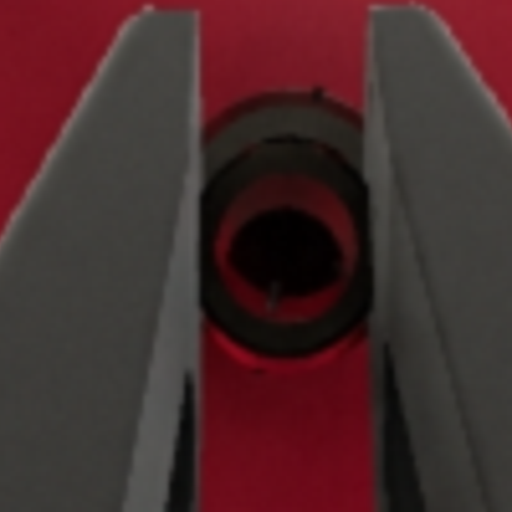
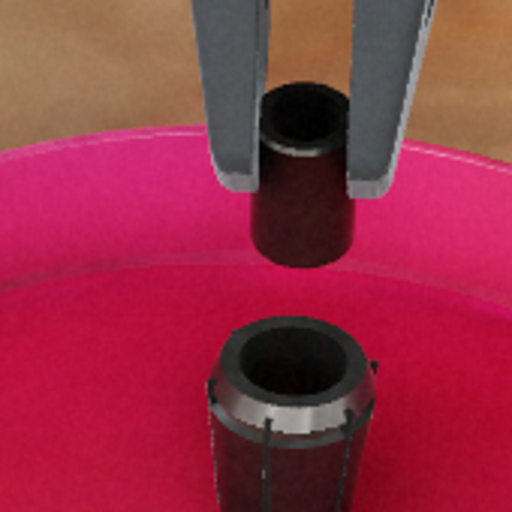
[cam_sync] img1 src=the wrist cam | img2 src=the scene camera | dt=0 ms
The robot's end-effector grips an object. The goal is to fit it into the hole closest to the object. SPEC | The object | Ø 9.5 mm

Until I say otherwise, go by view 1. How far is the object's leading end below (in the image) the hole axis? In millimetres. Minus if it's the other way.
+1.7

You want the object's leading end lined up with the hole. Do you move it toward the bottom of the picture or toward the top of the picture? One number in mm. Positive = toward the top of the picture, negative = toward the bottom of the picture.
+1.7

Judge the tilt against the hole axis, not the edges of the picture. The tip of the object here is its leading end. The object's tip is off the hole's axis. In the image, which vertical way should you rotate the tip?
Up

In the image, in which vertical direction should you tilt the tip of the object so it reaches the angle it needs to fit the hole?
Up
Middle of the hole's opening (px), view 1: (289, 227)
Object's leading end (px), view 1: (284, 273)
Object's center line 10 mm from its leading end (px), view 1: (286, 256)
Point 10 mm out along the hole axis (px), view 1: (288, 235)
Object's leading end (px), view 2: (302, 234)
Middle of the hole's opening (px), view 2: (293, 361)
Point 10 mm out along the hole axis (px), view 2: (297, 276)
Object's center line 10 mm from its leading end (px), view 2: (304, 156)
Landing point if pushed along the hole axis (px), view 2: (296, 349)
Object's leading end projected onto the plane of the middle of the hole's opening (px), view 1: (287, 258)

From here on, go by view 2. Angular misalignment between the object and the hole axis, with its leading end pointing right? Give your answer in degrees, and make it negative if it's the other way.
+1.3
